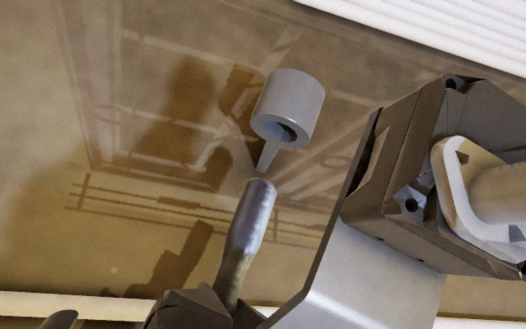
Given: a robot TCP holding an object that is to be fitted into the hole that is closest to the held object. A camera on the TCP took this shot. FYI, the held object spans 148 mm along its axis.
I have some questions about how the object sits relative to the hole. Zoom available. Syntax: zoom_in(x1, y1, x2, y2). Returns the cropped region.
zoom_in(160, 49, 440, 329)
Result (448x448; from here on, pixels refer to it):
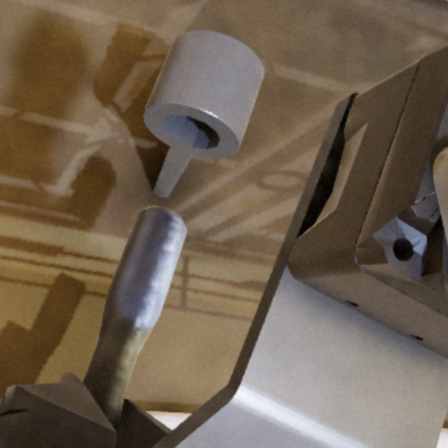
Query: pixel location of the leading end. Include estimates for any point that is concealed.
(163, 217)
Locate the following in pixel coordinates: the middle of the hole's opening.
(190, 132)
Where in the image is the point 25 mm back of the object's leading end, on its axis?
(140, 286)
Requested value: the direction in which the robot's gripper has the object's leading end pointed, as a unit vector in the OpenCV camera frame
[0.28, -0.79, 0.55]
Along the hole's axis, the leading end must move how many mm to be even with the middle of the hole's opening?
33.4 mm
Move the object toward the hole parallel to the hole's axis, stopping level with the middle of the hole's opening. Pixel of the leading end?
(196, 130)
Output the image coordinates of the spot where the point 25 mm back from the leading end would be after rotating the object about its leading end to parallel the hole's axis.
(136, 290)
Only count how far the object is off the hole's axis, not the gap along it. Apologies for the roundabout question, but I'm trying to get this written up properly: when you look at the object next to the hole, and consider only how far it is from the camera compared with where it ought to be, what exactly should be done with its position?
Move it farther from the camera
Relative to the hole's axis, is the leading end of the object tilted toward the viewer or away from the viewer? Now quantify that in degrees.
12 degrees away
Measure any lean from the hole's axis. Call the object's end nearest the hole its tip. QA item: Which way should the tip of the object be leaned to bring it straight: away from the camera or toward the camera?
The tip should be leaned 12° toward the camera.
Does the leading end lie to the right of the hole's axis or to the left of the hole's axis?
Right
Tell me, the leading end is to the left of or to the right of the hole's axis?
Right
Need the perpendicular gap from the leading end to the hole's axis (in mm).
3.4
